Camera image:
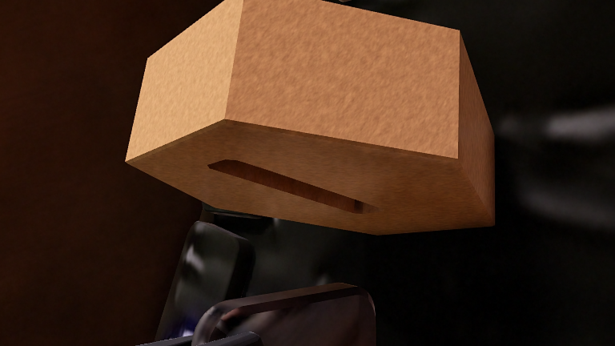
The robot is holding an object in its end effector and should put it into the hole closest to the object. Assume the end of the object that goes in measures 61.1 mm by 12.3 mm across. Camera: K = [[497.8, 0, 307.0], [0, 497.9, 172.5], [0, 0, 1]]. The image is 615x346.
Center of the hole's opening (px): (304, 190)
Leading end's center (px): (294, 292)
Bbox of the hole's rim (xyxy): [202, 157, 388, 214]
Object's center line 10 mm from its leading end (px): (293, 327)
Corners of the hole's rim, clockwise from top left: (202, 166), (230, 157), (388, 210), (357, 214)
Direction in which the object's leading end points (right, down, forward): [0.01, -1.00, 0.02]
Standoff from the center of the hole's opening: 31 mm
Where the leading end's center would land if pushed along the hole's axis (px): (304, 191)
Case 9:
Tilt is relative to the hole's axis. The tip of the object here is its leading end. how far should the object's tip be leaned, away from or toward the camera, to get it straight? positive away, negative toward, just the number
+15°
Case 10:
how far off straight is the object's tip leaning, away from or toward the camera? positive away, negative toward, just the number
-15°
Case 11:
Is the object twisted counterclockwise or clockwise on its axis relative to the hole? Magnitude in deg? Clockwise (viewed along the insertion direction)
0 deg
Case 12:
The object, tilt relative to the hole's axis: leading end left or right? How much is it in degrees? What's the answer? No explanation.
Left, 5 deg
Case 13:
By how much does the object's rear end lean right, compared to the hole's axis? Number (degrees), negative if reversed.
5
